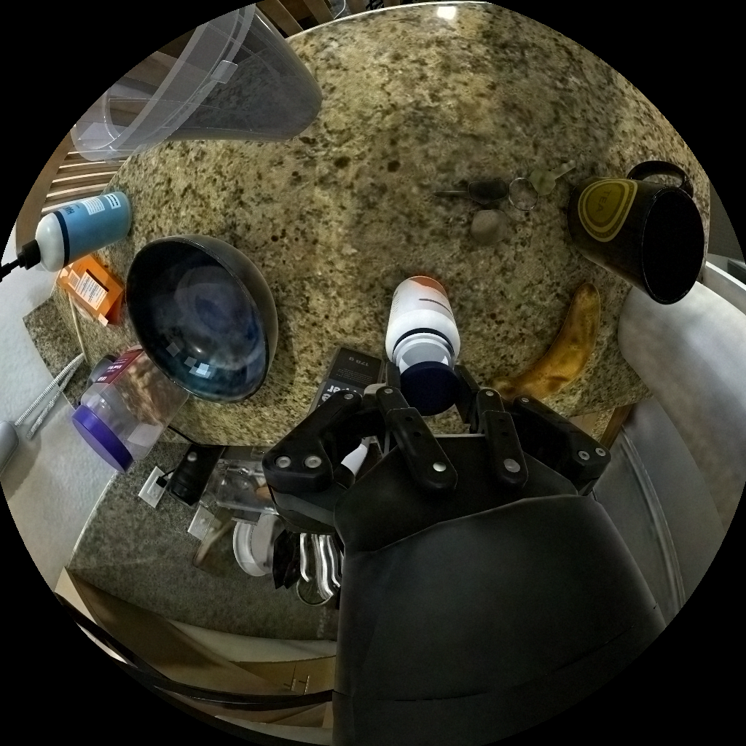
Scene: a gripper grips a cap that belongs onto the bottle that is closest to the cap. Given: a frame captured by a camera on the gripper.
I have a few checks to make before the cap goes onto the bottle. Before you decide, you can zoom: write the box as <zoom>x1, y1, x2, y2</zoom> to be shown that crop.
<zoom>360, 290, 500, 430</zoom>
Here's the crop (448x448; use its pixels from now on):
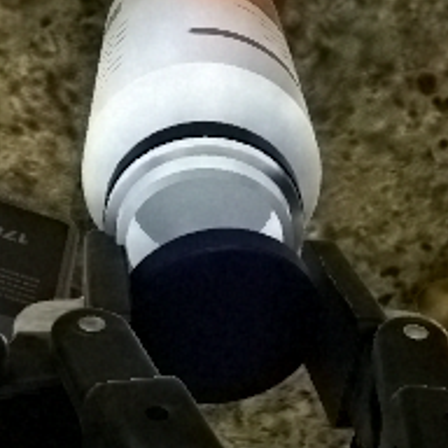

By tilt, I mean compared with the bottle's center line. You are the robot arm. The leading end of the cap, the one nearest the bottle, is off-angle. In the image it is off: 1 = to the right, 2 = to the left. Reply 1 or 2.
2

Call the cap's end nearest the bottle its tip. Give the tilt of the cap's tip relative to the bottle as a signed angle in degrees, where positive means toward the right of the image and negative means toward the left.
-5°

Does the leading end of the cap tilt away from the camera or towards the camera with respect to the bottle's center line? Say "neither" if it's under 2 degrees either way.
neither

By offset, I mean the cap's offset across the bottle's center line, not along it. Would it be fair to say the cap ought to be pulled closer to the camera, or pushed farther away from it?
pulled

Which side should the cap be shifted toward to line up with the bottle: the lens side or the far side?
the lens side
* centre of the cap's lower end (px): (216, 311)
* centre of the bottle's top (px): (204, 244)
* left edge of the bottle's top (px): (115, 249)
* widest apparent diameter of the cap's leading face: 201 px
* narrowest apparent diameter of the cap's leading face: 154 px
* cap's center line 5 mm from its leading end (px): (220, 328)
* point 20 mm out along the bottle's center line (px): (207, 316)
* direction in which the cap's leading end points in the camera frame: [0.03, -0.59, 0.80]
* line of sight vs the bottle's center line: 36 degrees
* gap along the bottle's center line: 4 mm
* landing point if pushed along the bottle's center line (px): (216, 299)
